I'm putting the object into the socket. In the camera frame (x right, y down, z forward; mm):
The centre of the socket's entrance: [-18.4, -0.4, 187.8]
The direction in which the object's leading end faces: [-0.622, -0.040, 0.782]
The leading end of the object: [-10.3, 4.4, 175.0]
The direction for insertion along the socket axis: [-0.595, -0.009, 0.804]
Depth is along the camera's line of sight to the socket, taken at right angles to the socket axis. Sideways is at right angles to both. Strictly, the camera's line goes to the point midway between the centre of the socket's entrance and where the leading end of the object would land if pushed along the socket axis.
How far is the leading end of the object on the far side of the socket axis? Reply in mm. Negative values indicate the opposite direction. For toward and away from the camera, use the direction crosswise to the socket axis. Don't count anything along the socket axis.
-1

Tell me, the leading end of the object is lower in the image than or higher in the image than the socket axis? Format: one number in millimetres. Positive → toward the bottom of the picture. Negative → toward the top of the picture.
5

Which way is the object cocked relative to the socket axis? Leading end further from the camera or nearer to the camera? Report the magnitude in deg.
nearer, 2°

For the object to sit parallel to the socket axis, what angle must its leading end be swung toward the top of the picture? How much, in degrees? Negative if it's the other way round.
-2
